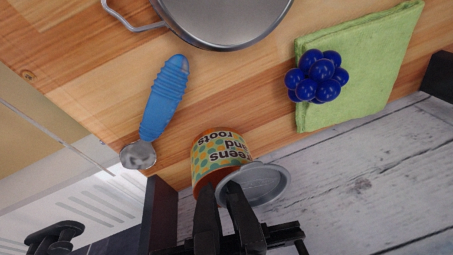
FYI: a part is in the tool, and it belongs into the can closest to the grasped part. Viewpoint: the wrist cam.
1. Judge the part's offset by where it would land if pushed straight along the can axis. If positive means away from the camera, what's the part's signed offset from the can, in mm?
-6.6 mm

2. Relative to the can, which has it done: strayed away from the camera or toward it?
toward

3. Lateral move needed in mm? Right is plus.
-20.9 mm

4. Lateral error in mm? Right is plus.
20.9 mm
